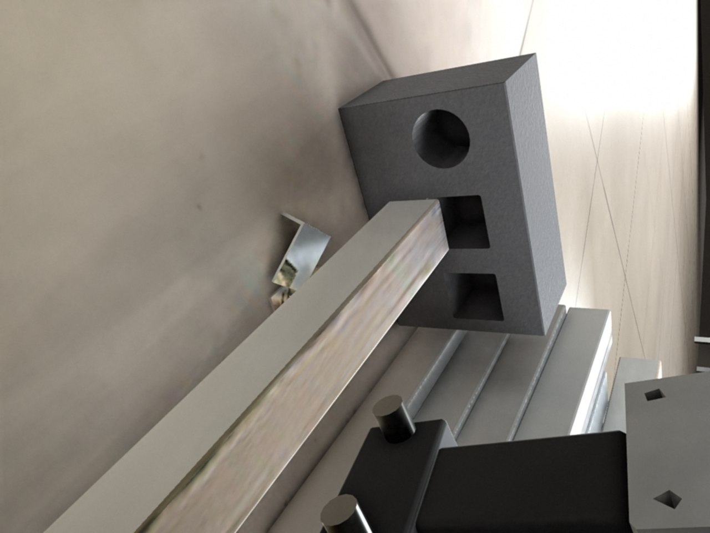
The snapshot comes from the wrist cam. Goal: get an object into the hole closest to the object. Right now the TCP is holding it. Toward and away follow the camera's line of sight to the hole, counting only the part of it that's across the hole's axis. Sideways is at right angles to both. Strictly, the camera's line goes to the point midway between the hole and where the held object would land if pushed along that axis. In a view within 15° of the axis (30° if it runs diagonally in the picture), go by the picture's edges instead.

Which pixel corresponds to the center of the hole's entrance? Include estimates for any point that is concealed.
(458, 223)
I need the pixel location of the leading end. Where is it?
(418, 226)
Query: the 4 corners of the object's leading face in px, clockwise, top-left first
(388, 201), (438, 199), (449, 250), (399, 250)
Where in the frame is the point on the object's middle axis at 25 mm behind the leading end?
(392, 254)
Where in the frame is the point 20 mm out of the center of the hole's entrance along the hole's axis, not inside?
(441, 244)
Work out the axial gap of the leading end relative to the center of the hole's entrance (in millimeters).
22.8
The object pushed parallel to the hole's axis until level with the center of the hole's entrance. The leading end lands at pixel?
(439, 202)
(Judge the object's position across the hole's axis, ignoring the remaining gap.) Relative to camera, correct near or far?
Far
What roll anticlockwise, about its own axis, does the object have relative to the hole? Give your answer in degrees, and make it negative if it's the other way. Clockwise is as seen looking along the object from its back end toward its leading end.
-0.7
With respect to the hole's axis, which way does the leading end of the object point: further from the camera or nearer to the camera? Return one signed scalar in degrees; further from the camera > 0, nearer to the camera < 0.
1.2
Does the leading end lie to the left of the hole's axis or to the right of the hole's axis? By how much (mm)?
12.1 mm left
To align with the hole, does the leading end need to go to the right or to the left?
right
